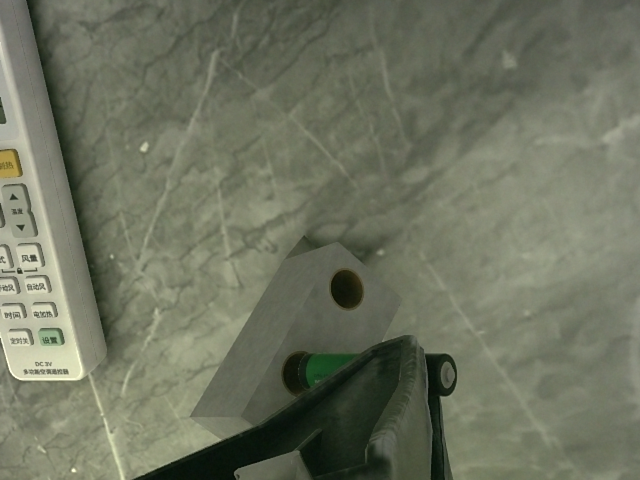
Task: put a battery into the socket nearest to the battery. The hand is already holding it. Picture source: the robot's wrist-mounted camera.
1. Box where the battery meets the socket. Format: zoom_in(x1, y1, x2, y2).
zoom_in(230, 320, 330, 420)
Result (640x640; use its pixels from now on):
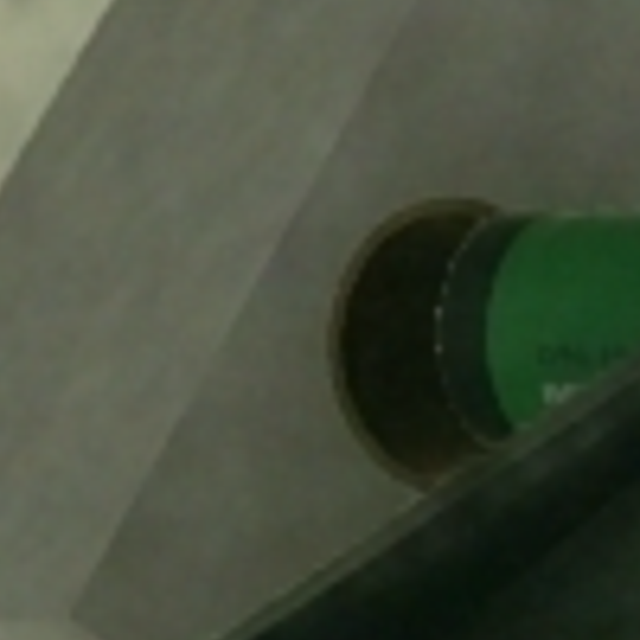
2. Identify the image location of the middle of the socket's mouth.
(456, 346)
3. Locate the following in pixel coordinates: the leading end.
(503, 330)
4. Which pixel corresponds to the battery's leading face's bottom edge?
(506, 452)
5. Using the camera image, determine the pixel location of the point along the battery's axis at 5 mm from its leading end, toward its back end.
(594, 332)
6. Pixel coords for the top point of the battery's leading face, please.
(501, 210)
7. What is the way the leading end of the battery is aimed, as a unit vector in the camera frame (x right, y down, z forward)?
[-0.77, 0.09, 0.63]
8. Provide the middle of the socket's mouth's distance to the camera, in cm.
21.1 cm
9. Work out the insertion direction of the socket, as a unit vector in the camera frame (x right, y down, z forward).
[-0.54, 0.19, 0.82]
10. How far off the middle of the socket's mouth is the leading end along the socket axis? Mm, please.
5 mm
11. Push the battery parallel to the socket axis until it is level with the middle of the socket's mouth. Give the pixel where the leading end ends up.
(448, 335)
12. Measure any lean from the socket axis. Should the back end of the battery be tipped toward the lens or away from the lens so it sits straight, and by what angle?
Toward the lens, 17°
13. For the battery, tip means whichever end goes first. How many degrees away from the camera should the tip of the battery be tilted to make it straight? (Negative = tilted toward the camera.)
17°
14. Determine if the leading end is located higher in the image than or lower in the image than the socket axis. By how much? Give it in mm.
0 mm
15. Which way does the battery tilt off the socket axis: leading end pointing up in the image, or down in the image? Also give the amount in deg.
5 degrees up
